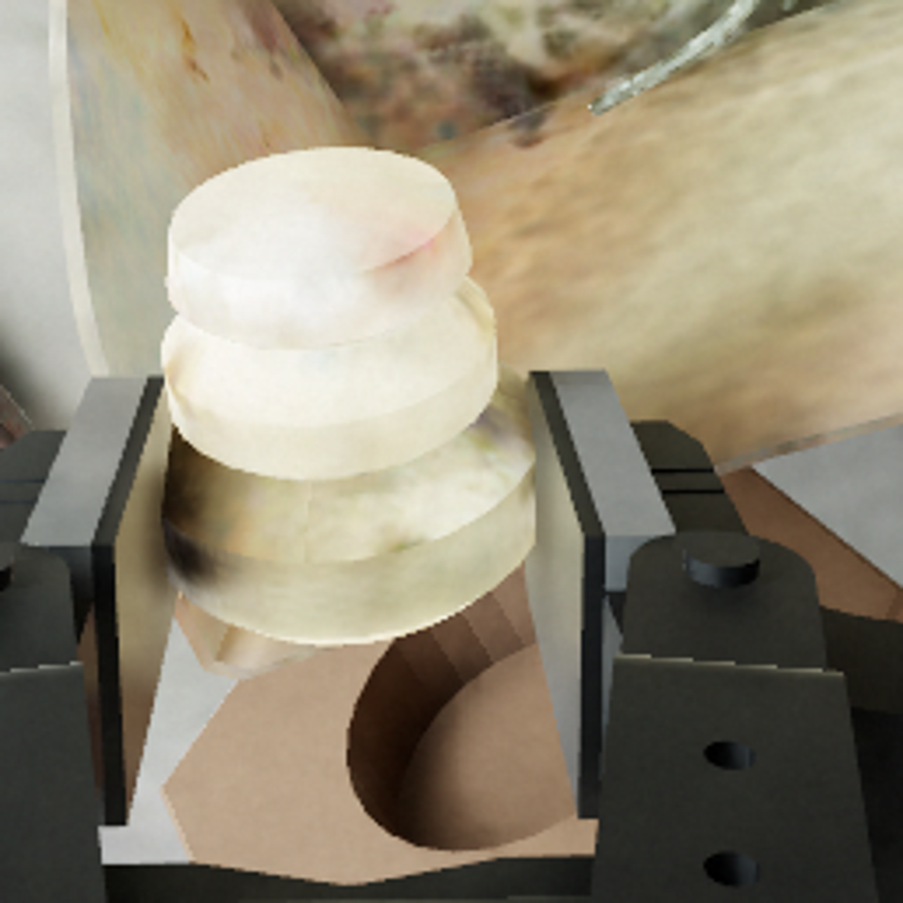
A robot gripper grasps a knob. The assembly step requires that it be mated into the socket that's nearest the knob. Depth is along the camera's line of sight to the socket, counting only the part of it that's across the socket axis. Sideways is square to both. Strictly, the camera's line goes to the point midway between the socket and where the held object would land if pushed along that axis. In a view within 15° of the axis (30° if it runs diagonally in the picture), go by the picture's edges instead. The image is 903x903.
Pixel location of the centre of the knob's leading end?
(354, 543)
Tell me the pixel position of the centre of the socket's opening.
(505, 694)
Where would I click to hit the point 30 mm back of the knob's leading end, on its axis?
(318, 258)
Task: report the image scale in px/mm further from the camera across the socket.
6.2
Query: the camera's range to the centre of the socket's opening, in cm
21.2 cm
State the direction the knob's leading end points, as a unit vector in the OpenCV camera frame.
[0.10, 0.90, 0.42]
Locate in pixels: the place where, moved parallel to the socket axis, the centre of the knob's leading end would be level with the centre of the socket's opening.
(548, 841)
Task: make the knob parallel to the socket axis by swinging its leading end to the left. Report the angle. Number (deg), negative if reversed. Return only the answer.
-21
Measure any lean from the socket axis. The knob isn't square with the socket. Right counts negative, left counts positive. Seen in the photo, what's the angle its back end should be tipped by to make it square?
21°
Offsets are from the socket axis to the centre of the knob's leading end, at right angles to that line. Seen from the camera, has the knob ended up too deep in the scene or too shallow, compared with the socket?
Too shallow
